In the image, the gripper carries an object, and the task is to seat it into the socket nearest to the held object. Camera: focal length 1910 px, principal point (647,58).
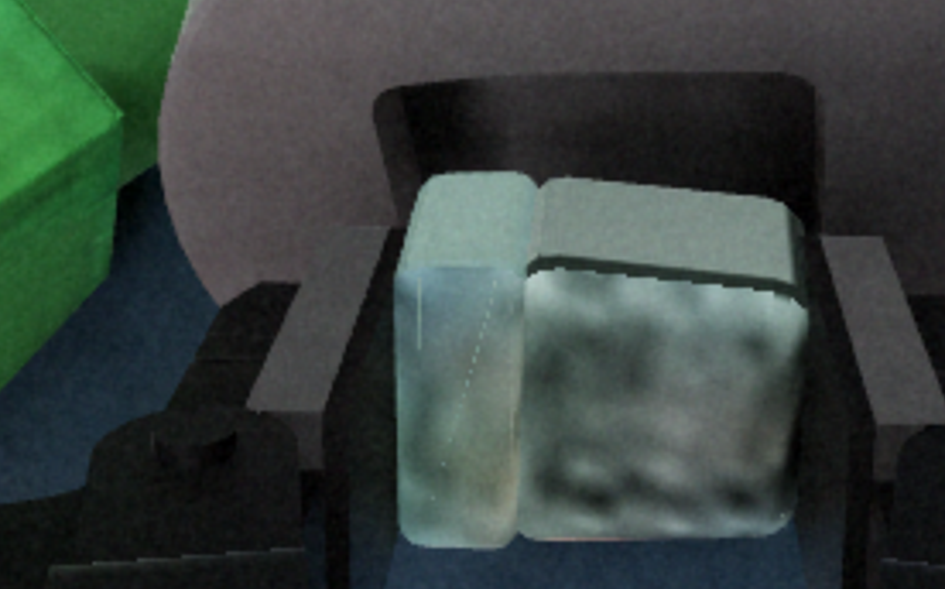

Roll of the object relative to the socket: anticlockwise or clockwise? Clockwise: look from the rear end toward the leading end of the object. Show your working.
Across its leading end, its midline runs from (421,297) to (790,308)
Matched to the socket, that would run from (422,320) to (790,286)
So it's rolled about 8° clockwise
Answer: clockwise
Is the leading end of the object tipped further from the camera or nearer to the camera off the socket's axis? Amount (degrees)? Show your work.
Leading end at (606,303)
20 mm back along its center line: (603,418)
If it were straight, that would be at (602,491)
The difference has a component of 59.1 px nearer to the camera
At about 8.08 px/mm, that's 59.1 / 8.08 = 7.3 mm
Its rear end leans asin(7.3 / 20) = 21° that way, so its leading end points further from the camera
Answer: further, 21°
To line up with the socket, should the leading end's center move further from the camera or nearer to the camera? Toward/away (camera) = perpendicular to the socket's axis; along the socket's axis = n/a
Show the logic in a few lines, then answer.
Leading end at (606,303), socket at (611,199)
Gap along the axis ≈ 6.8 mm
Pushed straight in, it lands at (607,246)
Its miss has a component of 46.8 px further from the camera
Scale that way ≈ 7.99 px/mm
Offset = 46.8 / 7.99 = 5.9 mm
Answer: nearer
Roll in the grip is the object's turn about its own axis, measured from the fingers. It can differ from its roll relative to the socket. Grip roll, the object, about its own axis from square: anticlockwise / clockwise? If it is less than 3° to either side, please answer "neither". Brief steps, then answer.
Across its leading end, its midline runs from (421,297) to (790,308)
Square in the fingers, that would run from (421,299) to (790,306)
So it's rolled about 1° clockwise
Answer: neither
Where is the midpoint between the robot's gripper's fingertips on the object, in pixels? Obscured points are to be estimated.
(602,372)
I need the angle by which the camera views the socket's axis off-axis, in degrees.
44°
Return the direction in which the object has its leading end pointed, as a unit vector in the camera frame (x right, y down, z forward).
[-0.01, -0.32, 0.95]
